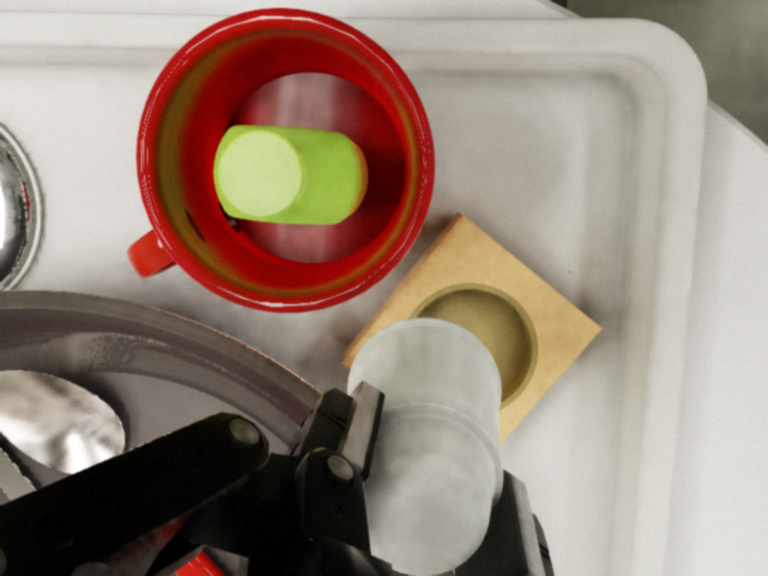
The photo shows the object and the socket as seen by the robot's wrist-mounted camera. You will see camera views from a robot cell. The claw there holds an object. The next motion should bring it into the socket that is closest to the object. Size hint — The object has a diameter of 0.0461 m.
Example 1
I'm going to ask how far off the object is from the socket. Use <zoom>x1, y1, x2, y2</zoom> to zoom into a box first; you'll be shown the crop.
<zoom>140, 106, 610, 576</zoom>
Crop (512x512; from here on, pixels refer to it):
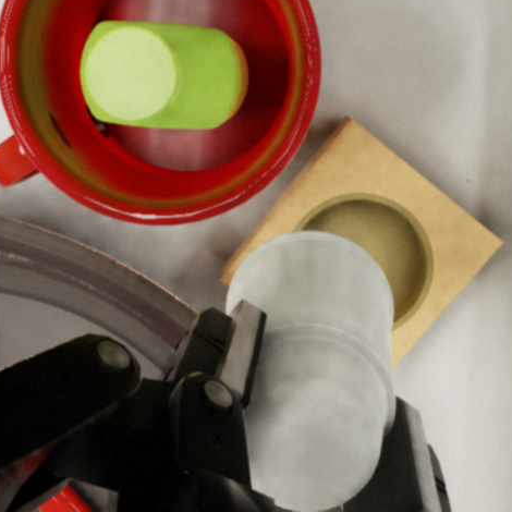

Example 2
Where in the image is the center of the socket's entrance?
(358, 267)

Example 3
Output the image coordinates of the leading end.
(309, 308)

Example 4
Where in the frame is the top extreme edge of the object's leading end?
(310, 229)

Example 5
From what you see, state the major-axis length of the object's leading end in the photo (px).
166 px

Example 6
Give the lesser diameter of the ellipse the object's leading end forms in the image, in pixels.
153 px

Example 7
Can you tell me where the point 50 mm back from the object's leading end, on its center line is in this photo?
(306, 403)

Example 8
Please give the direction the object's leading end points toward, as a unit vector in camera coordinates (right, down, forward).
[0.07, -0.26, 0.96]

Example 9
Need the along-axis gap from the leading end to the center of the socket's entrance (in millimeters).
65.2 mm

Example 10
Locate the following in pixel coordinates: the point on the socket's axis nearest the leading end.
(383, 325)

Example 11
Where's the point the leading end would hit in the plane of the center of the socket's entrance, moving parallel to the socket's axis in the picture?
(301, 254)

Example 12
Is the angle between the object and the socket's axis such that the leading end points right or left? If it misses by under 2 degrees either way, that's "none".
right

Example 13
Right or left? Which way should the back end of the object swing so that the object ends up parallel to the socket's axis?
right

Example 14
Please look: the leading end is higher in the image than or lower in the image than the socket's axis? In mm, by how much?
higher, 4.8 mm

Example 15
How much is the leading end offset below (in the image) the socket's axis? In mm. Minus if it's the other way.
-4.8

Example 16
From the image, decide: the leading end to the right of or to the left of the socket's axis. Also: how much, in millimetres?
left, 20.8 mm

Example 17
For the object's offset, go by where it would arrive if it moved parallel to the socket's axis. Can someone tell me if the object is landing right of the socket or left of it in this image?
It's landing left of it.

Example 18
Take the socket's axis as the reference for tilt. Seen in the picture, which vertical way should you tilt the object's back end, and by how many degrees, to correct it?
Up, 6°

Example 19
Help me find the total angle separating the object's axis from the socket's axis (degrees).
7 degrees
